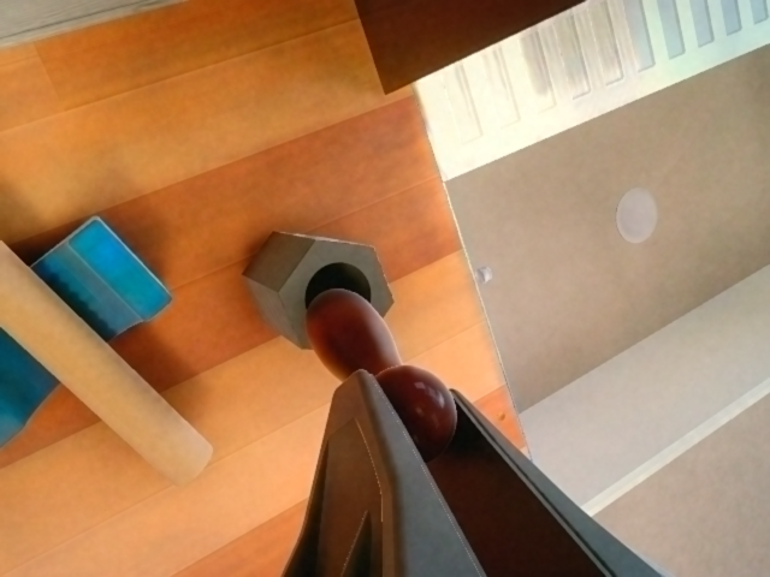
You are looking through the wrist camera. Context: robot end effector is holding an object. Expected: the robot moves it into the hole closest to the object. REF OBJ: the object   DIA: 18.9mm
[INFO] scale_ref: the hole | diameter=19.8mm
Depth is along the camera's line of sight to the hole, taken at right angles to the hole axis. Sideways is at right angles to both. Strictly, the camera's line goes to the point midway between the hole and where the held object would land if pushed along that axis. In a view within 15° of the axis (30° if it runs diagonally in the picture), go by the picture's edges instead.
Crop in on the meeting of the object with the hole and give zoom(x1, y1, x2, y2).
zoom(230, 150, 510, 430)
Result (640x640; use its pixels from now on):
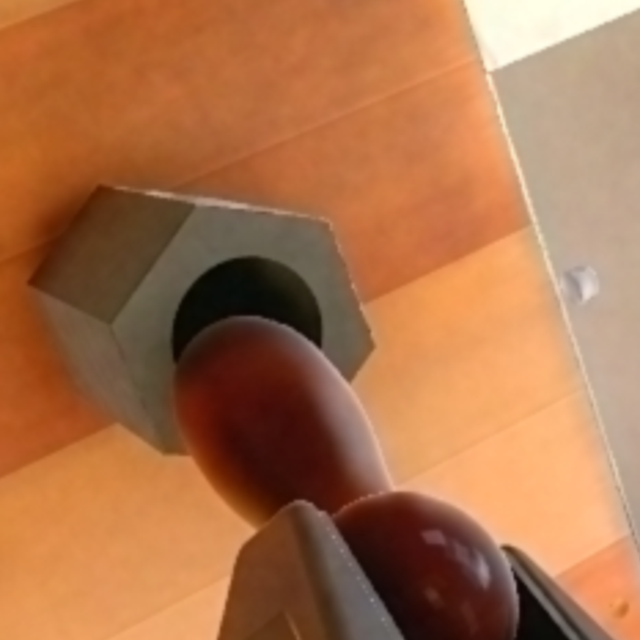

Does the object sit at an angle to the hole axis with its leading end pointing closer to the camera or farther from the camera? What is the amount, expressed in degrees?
Farther, 4.2°

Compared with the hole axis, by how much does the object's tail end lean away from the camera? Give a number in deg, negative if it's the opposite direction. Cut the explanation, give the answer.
-4.2

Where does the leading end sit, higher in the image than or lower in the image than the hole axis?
Lower

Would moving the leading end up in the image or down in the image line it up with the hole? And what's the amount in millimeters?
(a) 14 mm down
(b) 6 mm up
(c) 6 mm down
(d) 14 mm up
b

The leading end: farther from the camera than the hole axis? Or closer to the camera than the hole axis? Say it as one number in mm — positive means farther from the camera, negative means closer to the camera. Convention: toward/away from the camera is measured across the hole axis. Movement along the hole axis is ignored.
0

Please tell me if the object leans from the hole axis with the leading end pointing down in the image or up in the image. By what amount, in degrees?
Up, 9.2°

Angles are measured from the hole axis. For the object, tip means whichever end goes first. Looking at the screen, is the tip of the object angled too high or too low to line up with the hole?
Too high

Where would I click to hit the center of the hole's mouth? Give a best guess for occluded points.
(248, 336)

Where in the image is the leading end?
(240, 382)

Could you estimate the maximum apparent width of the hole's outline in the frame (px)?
161 px

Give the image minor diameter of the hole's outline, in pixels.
148 px

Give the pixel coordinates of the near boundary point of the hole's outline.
(179, 304)

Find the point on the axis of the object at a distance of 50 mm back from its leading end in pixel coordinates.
(357, 540)

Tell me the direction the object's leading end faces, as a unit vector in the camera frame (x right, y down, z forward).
[-0.28, -0.24, 0.93]

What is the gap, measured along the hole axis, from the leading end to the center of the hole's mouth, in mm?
4 mm

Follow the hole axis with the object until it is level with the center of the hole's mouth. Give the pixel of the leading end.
(230, 377)
